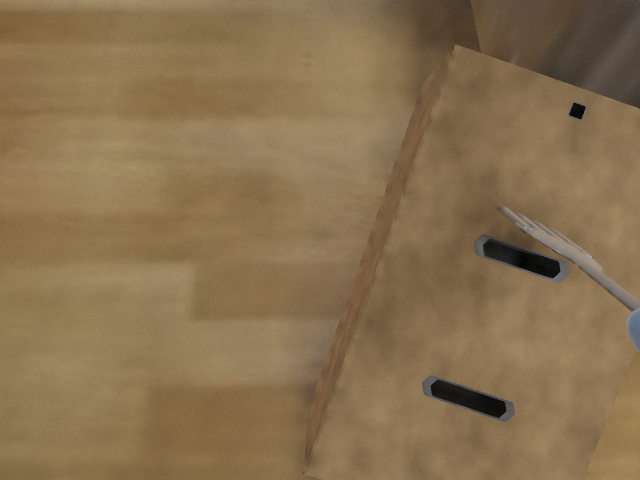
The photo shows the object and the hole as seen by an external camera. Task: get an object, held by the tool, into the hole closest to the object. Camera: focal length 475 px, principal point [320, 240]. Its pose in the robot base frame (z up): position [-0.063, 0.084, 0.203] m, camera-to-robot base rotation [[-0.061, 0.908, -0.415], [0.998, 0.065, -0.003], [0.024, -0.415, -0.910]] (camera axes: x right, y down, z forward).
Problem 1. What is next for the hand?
Tilt the object's tail end 14 deg toward the top of the picture, pivoting on its leading end. Twist it 5 deg anticlockwise, as seen from its tail end. Move the object 10 mm toward the bottom of the picture and 2 mm away from the viewer. Then guide it straight in.

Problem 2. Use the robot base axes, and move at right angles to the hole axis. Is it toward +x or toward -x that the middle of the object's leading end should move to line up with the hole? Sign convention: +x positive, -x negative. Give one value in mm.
9

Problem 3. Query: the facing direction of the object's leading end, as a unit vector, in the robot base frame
[-0.69, 0.04, -0.73]

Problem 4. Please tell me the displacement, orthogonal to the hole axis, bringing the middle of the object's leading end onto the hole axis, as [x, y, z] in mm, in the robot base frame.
[9.1, 0.9, -5.1]

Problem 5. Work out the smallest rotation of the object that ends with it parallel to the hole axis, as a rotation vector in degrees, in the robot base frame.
[-2, -14, 1]

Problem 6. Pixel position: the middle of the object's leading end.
[526, 219]

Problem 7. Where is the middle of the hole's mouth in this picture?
[521, 258]

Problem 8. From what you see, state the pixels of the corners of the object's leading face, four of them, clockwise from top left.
[498, 203], [557, 230], [554, 235], [495, 208]

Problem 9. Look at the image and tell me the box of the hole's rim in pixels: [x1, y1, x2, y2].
[482, 239, 560, 277]

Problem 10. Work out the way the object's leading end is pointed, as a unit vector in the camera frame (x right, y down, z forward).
[0.06, -0.32, 0.95]

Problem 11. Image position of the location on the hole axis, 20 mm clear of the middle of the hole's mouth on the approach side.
[558, 269]

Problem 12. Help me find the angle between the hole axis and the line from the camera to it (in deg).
23 deg

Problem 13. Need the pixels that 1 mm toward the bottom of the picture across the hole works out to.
3.7

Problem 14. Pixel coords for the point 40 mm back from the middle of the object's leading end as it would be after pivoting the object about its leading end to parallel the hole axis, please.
[623, 228]

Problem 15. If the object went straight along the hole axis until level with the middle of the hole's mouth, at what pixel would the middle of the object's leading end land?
[521, 219]

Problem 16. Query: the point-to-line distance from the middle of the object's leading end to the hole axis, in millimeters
10 mm
